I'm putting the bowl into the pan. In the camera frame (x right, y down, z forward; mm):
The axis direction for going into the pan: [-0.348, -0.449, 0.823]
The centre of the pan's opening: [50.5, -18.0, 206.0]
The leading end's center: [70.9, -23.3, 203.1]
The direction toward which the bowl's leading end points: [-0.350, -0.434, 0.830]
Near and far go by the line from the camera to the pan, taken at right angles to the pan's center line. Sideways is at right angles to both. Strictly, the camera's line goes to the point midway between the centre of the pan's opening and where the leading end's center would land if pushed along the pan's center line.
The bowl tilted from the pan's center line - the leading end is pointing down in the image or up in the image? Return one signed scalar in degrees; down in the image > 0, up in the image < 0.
1
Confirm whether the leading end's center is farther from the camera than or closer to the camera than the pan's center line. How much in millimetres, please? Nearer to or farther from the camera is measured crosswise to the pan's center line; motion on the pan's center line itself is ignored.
12.8 mm farther
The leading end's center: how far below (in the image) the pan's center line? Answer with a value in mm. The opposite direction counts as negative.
-15.5
